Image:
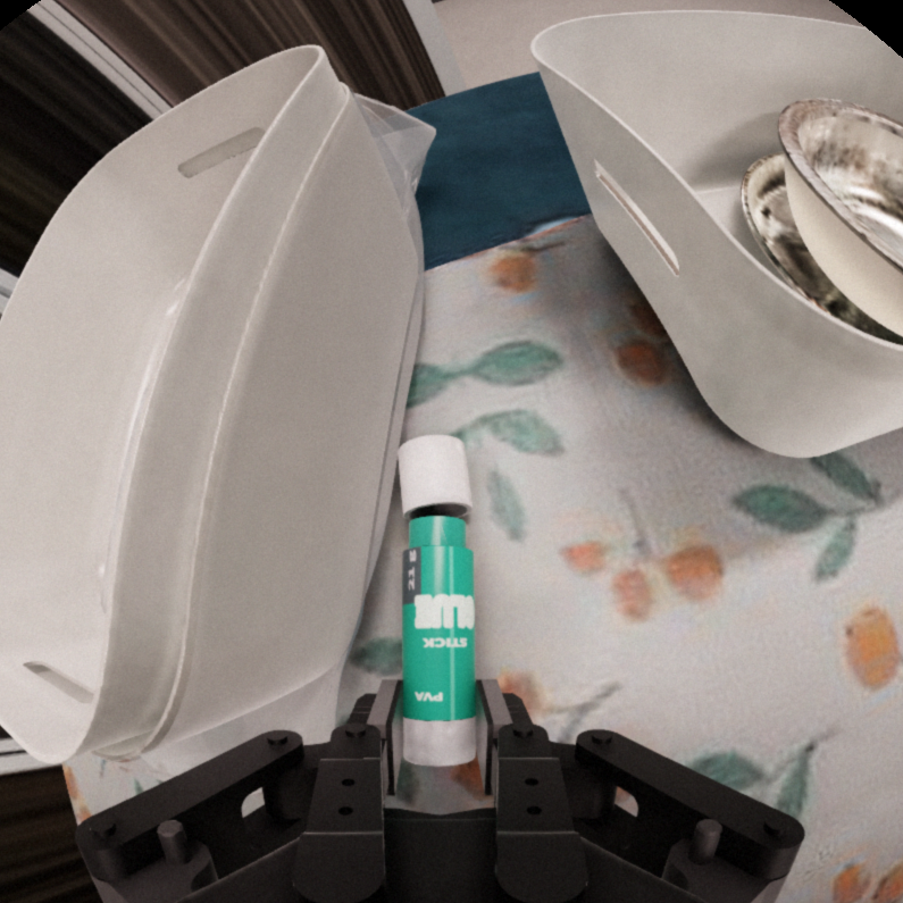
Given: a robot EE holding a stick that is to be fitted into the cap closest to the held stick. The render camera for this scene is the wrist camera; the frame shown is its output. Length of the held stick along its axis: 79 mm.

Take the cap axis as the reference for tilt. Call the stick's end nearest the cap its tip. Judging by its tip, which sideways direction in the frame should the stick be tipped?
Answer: Left
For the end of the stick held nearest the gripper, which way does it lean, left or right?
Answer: left
